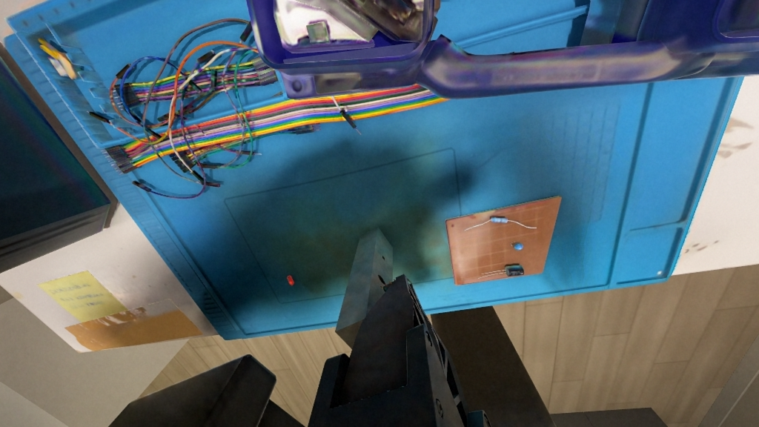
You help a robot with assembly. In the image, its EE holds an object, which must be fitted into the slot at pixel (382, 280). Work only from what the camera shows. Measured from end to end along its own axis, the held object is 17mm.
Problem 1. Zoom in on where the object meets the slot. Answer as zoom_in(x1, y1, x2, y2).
zoom_in(360, 240, 460, 340)
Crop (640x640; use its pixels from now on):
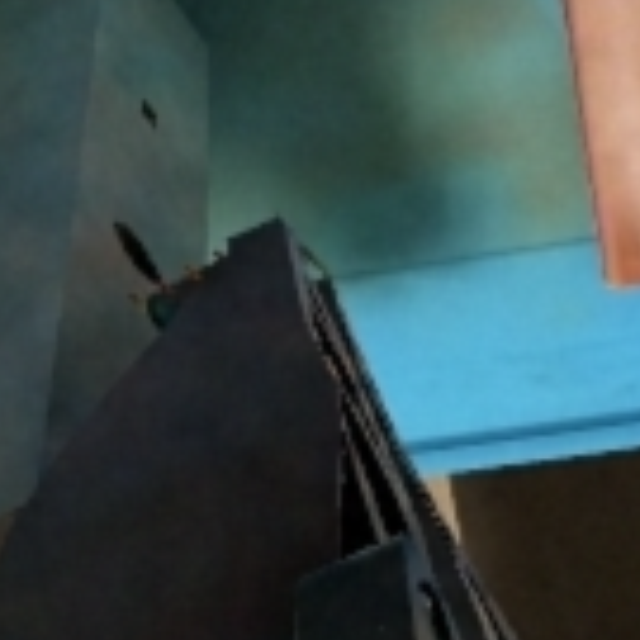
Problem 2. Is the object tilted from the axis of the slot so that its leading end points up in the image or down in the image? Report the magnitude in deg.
2° down
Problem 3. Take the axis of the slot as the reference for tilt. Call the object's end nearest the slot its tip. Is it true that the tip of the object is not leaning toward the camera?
No
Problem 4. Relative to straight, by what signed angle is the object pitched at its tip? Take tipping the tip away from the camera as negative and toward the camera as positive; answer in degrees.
+8°
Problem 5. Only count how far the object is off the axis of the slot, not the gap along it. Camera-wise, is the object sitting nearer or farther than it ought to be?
nearer
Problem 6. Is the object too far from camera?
No
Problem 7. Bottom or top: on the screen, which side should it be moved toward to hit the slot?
top
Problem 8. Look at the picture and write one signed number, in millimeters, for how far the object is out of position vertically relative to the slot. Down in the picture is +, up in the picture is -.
+6.3 mm
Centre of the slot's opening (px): (139, 256)
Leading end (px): (149, 325)
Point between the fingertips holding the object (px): (219, 278)
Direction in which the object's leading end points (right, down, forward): [-0.87, 0.48, 0.11]
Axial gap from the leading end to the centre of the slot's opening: 0.08 cm
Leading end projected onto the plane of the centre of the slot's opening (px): (142, 328)
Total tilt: 9°
